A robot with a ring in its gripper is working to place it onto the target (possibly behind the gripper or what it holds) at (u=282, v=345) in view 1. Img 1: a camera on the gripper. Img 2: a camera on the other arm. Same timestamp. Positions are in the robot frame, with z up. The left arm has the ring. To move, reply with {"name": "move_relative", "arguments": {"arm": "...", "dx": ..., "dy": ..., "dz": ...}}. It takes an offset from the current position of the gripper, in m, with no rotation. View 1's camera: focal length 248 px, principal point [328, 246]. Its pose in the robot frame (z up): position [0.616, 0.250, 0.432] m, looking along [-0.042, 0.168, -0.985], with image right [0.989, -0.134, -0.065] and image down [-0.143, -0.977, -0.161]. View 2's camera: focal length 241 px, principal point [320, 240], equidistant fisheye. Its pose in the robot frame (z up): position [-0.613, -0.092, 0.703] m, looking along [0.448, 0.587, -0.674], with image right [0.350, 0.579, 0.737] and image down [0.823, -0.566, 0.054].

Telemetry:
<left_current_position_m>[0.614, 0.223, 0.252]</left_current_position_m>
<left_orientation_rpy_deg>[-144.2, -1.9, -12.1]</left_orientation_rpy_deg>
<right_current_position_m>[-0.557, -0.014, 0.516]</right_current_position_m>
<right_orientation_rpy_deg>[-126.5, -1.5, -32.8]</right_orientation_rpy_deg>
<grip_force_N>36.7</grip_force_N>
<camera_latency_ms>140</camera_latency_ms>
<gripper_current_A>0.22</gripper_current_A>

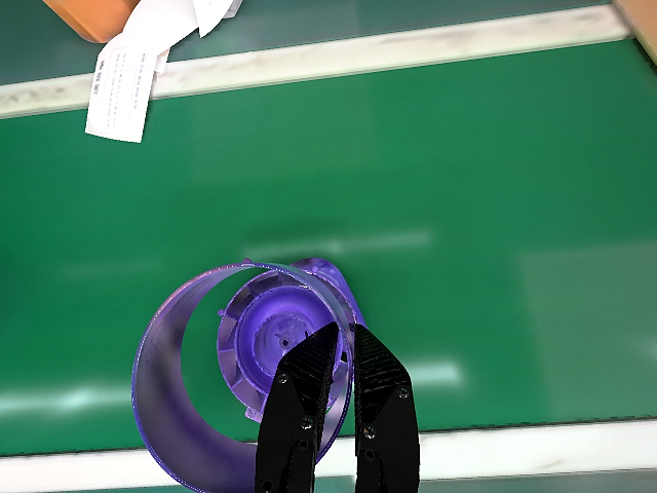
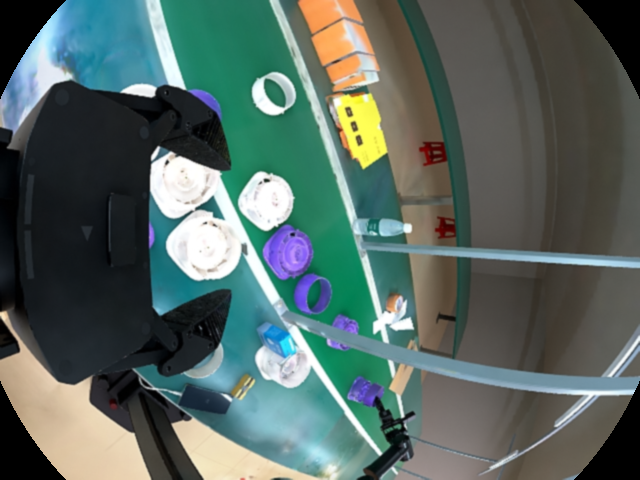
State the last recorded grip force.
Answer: 36.7 N

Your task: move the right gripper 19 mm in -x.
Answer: {"name": "move_relative", "arguments": {"arm": "right", "dx": -0.019, "dy": 0.000, "dz": 0.000}}
